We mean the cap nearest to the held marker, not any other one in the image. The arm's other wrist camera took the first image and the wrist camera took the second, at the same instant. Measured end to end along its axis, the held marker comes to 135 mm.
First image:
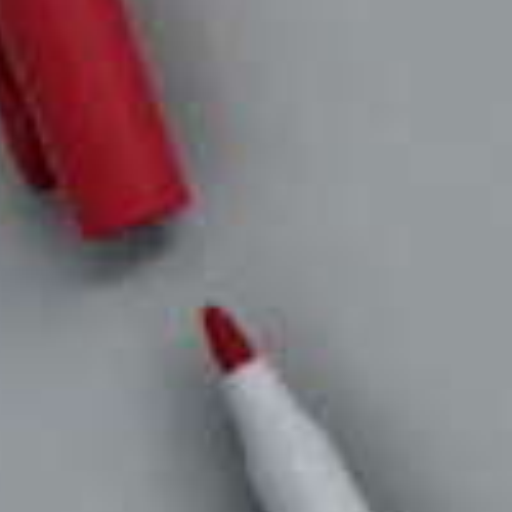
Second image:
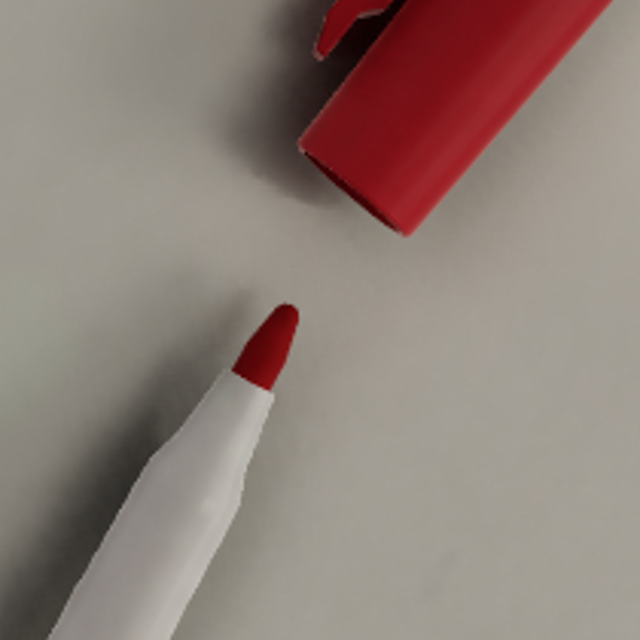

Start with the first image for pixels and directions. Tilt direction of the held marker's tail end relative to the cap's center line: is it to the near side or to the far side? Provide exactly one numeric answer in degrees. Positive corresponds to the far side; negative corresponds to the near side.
-7
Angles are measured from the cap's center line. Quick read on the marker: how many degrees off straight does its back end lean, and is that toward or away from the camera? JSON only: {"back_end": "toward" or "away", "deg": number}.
{"back_end": "toward", "deg": 7}
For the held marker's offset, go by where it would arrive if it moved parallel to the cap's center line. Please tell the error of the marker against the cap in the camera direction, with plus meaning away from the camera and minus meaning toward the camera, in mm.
+1 mm
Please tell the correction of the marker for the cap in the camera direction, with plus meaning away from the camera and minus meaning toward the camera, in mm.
-1 mm
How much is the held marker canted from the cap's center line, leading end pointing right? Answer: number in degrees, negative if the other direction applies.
-8
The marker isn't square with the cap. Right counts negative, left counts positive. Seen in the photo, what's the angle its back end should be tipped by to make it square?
8°
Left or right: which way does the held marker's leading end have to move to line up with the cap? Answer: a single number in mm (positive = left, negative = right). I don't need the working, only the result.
+3
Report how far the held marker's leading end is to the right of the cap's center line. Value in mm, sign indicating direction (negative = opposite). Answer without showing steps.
+3
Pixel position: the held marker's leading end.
(207, 305)
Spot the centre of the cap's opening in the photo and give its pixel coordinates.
(138, 225)
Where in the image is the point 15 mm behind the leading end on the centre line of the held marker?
(284, 448)
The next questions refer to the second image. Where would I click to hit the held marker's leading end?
(292, 304)
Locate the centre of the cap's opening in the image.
(351, 192)
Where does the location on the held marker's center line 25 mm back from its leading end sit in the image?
(137, 586)
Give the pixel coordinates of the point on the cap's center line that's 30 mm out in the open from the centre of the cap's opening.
(97, 503)
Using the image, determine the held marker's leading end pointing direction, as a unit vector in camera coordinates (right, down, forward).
[0.48, -0.86, -0.16]
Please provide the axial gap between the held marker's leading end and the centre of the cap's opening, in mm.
9 mm
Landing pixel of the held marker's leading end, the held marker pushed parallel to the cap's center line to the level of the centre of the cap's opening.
(369, 211)
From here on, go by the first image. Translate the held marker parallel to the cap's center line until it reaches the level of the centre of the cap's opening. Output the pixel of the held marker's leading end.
(174, 212)
